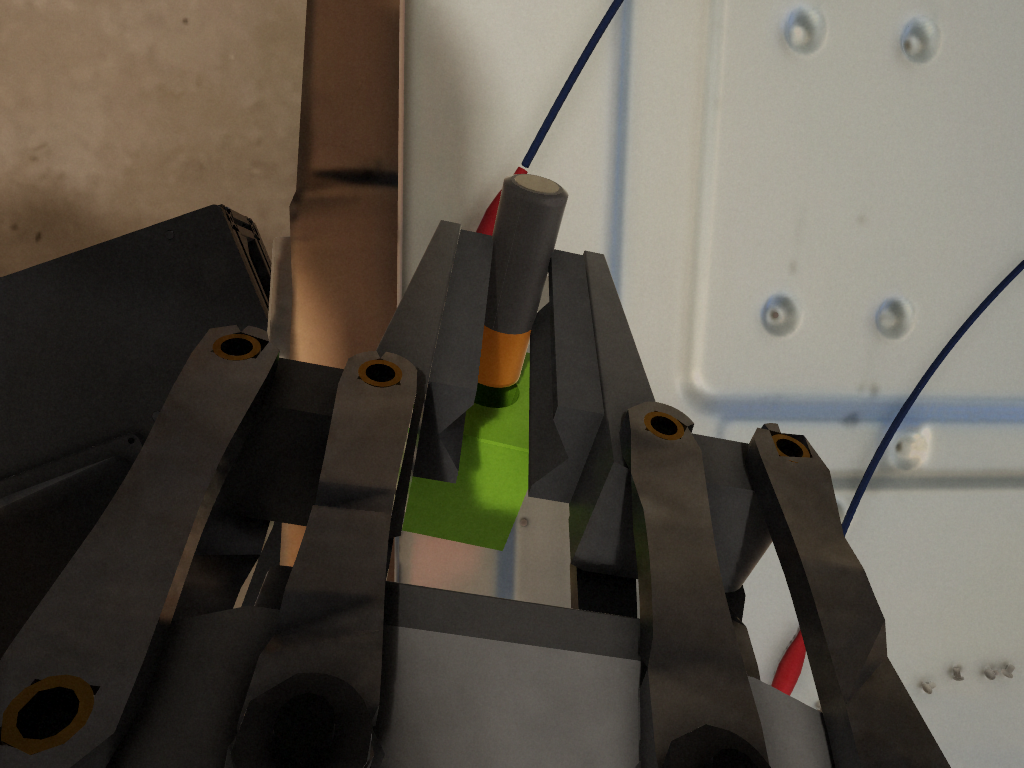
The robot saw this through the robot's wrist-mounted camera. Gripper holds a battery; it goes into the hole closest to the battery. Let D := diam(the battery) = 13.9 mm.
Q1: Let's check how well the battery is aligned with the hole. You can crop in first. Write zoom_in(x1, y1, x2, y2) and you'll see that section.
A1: zoom_in(370, 160, 660, 450)
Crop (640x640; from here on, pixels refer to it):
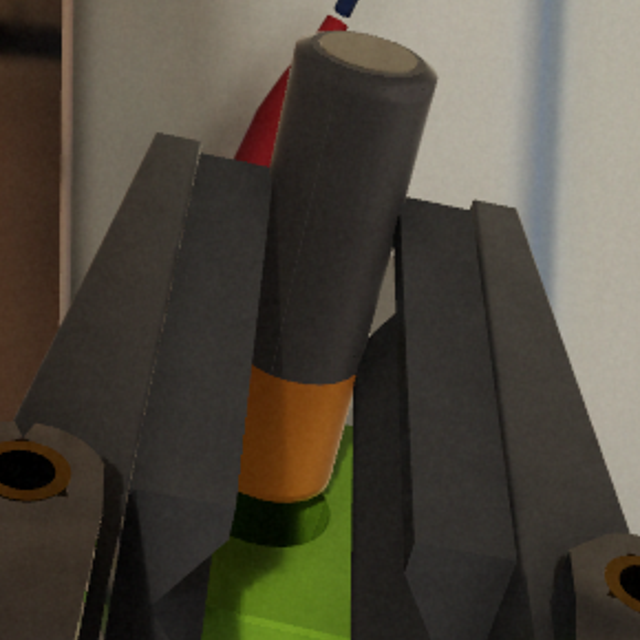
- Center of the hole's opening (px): [259, 499]
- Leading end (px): [267, 477]
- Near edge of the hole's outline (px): [245, 541]
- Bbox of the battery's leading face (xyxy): [214, 446, 319, 510]
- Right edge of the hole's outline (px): [329, 521]
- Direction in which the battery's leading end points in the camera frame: [-0.21, 0.79, 0.57]
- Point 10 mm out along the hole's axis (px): [281, 428]
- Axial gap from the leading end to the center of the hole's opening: 0.17 cm
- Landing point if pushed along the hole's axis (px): [263, 489]
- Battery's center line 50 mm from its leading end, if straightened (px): [397, 64]
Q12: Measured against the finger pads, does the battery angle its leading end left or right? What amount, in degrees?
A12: 0 degrees
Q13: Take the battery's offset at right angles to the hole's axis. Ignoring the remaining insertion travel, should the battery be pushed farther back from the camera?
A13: No.
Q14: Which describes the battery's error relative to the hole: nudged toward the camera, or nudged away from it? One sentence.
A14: It's nudged away from the camera.
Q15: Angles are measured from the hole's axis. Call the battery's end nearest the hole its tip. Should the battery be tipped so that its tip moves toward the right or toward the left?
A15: Its tip should move toward the left.
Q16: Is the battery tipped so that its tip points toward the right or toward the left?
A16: Its tip points toward the right.
